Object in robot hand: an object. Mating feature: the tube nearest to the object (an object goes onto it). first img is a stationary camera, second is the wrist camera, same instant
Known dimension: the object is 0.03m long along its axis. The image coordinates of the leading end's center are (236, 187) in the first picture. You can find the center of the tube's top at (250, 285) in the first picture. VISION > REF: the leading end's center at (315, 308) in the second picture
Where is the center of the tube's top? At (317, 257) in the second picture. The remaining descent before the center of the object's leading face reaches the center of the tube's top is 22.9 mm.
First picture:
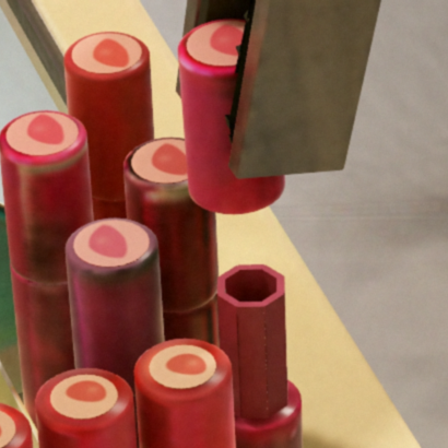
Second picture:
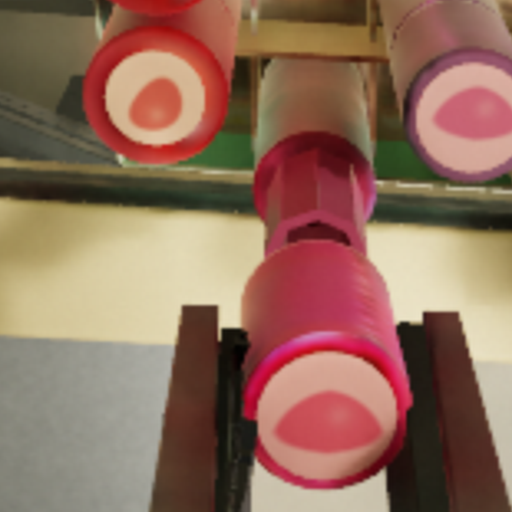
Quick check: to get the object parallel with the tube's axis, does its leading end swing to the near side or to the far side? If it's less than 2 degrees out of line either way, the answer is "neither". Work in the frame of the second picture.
neither
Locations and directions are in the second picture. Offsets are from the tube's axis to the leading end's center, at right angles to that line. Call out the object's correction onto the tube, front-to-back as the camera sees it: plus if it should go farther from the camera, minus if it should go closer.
+2.0 mm
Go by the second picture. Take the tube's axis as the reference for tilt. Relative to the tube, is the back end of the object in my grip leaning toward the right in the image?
Yes
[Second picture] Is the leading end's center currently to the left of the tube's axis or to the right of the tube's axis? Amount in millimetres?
Left, 0.3 mm
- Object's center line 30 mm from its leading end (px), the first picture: (227, 44)
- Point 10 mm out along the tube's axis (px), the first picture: (248, 241)
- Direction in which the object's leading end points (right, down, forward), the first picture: [0.08, 0.80, 0.60]
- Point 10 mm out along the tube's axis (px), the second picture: (317, 285)
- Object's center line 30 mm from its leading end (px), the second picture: (327, 416)
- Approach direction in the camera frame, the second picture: [-0.12, -0.33, 0.94]
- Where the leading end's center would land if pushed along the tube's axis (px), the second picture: (314, 242)
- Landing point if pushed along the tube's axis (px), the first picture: (241, 289)
